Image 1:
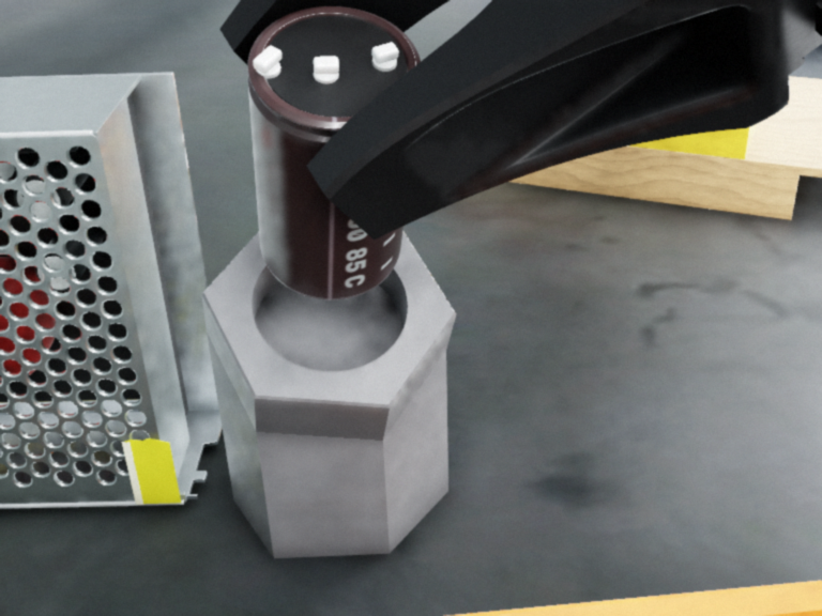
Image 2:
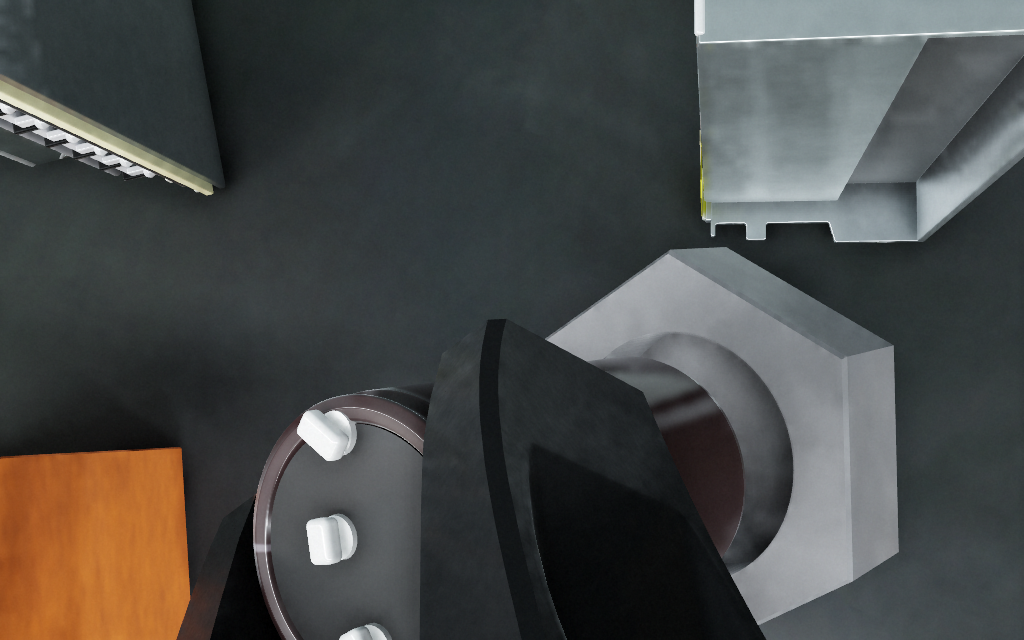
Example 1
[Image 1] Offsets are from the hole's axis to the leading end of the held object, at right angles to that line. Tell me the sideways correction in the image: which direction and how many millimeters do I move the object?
Right, 0.8 mm
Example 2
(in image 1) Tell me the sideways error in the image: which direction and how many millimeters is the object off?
Left, 0.8 mm
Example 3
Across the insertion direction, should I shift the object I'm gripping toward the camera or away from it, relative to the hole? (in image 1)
I should shift it toward the camera.
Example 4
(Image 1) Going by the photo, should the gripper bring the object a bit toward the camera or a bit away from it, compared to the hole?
A bit toward the camera, 4.1 mm.
